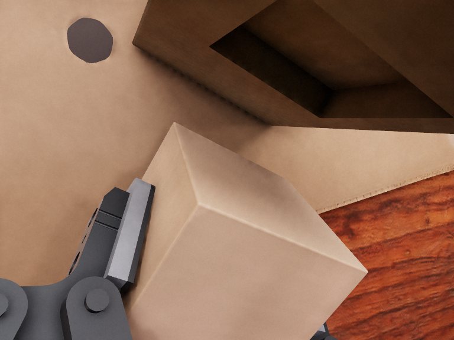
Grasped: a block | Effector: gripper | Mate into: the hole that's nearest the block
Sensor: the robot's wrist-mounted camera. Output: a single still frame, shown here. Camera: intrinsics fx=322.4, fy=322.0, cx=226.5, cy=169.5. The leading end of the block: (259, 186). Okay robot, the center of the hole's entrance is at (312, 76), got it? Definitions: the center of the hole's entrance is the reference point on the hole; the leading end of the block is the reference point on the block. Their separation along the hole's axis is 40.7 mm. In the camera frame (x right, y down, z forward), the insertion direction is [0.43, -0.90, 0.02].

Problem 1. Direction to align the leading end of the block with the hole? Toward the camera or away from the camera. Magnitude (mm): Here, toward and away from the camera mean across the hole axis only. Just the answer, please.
Toward, 3 mm
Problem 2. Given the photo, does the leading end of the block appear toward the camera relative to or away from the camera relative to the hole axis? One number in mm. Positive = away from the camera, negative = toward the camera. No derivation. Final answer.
3
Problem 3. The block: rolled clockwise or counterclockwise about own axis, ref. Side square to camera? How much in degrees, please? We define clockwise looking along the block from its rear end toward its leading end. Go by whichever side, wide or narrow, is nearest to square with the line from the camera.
Clockwise, 32 degrees
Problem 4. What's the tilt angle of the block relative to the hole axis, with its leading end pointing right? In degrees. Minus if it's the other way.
9
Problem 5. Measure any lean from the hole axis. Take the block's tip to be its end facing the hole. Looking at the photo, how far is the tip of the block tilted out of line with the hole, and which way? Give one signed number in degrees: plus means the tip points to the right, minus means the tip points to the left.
9°
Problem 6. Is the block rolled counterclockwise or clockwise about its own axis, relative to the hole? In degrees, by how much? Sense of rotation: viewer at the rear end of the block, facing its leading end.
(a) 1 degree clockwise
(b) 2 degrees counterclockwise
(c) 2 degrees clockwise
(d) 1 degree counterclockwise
c
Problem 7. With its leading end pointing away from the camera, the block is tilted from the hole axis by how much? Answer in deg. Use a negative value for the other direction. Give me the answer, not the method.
-15
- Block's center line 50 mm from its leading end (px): (187, 292)
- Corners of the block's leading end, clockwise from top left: (173, 121), (287, 179), (369, 272), (198, 202)
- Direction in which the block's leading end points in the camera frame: [0.52, -0.81, -0.26]
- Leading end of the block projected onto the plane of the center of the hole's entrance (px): (310, 78)
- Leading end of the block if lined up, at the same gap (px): (260, 187)
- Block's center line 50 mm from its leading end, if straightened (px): (195, 321)
